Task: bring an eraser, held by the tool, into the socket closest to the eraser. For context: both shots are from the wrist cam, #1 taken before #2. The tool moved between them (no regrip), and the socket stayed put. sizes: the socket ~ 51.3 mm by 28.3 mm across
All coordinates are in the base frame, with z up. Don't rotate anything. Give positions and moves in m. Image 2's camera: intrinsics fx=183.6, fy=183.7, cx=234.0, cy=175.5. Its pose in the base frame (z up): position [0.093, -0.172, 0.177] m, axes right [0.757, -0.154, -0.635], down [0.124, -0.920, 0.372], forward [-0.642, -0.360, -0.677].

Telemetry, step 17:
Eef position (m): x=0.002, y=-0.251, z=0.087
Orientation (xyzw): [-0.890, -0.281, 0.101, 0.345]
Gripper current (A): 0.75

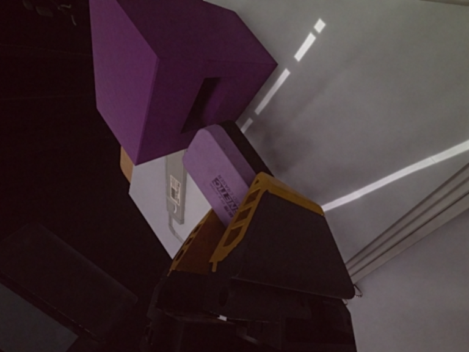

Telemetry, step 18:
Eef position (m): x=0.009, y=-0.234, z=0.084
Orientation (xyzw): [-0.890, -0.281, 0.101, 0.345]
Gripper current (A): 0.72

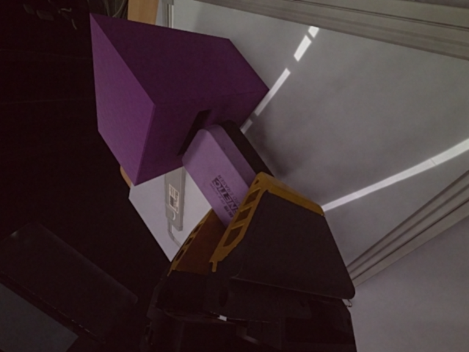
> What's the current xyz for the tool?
x=0.009, y=-0.234, z=0.084
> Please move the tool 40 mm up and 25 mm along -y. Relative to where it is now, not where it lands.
x=0.000, y=-0.025, z=0.040
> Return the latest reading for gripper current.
0.72 A
